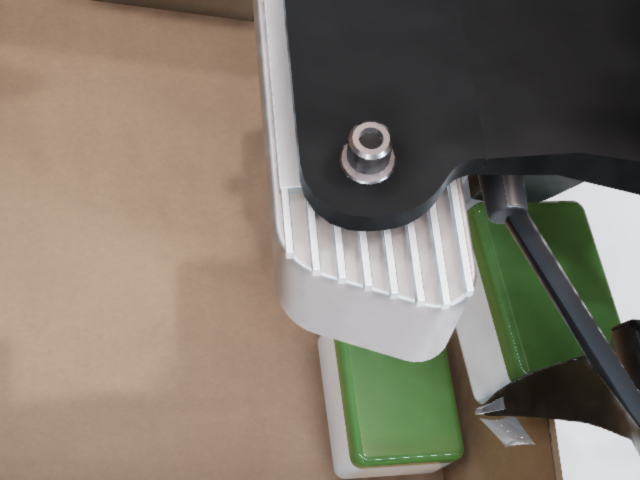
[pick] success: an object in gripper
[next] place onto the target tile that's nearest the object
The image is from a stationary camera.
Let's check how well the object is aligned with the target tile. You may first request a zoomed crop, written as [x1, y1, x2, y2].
[260, 100, 640, 480]
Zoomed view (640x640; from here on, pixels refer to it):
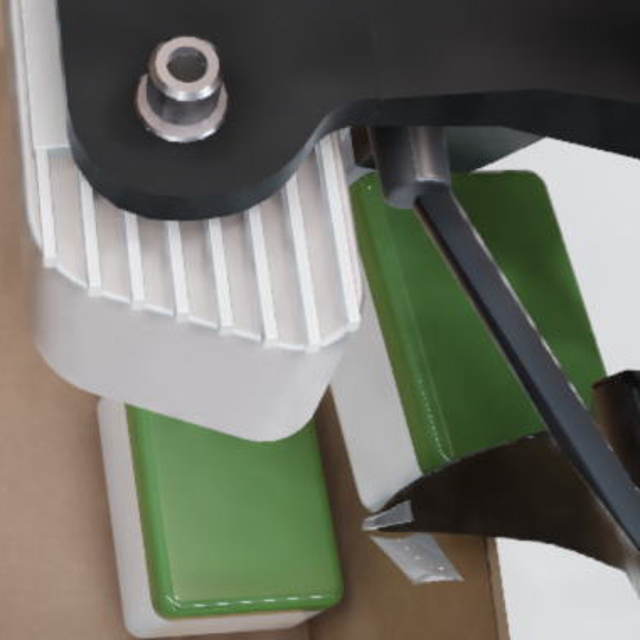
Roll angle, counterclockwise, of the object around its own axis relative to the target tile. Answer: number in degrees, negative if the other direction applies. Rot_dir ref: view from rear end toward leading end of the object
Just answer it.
5.5
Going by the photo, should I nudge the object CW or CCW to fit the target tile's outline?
Nudge it 5.5° CW.
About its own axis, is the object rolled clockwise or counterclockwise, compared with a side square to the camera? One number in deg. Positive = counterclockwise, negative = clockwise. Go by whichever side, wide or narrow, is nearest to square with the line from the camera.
-21.0
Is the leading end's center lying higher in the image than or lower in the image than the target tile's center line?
higher
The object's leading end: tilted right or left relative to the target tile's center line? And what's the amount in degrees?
6.5° left
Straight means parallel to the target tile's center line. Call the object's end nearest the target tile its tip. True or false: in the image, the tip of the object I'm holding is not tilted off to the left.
False
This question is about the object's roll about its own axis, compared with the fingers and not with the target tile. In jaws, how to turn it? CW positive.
+6.8°
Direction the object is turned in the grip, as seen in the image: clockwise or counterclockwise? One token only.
counterclockwise
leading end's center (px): (411, 363)
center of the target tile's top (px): (238, 477)
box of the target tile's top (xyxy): [131, 354, 348, 613]
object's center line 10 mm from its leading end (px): (450, 340)
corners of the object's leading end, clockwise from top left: (283, 232), (459, 226), (540, 495), (358, 518)
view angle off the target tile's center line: 27.5°
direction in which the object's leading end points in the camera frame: [-0.40, 0.40, 0.83]
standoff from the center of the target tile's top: 45 mm
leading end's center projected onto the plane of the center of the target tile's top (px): (290, 453)
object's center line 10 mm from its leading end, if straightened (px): (443, 340)
